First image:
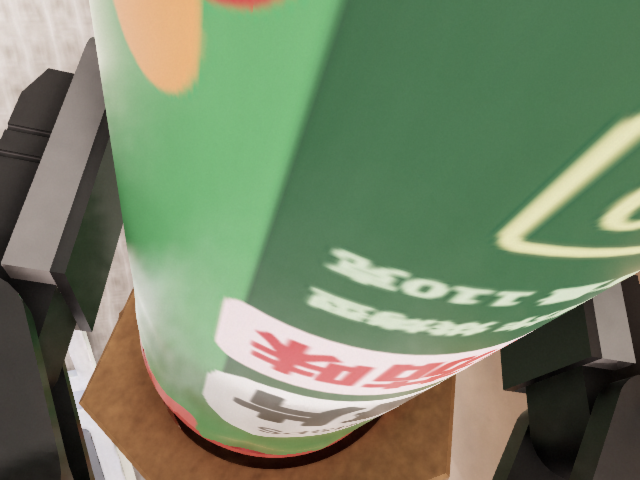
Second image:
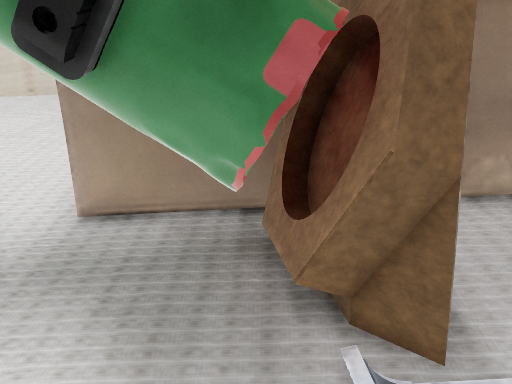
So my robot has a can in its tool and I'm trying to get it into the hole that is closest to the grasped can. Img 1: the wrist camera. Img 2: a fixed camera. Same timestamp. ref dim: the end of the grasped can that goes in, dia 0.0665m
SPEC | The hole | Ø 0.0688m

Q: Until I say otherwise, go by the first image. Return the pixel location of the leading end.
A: x=275, y=319
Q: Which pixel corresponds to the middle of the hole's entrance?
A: x=280, y=337
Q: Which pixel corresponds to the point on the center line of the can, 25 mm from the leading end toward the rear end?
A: x=294, y=281
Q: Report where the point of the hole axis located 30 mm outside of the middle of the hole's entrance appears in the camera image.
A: x=266, y=278
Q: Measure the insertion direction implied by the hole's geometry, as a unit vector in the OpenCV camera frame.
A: [0.05, 0.59, 0.80]
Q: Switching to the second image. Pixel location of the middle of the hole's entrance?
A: x=323, y=118
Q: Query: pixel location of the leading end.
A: x=293, y=106
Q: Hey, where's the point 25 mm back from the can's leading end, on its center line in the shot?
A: x=227, y=63
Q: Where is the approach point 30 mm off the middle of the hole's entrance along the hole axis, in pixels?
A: x=237, y=89
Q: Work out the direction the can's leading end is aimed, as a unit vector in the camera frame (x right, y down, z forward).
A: [0.85, 0.53, 0.06]
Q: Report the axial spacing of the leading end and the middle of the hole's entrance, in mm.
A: 11.2
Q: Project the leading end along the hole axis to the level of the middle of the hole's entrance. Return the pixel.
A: x=324, y=116
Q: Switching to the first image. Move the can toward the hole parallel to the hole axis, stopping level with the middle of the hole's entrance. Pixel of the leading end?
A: x=280, y=339
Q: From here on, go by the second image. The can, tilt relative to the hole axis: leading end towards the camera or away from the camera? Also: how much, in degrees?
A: 13° towards
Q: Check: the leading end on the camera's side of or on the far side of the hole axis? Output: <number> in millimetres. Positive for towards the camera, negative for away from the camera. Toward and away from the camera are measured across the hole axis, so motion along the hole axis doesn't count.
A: 0.3
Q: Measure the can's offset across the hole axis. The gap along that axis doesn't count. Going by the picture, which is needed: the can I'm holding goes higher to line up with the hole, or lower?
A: lower
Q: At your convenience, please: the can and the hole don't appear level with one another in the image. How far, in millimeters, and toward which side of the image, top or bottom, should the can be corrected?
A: Toward the bottom, 0.6 mm
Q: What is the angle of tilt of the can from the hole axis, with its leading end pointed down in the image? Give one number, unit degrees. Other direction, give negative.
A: 13
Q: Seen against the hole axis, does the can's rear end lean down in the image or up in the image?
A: up
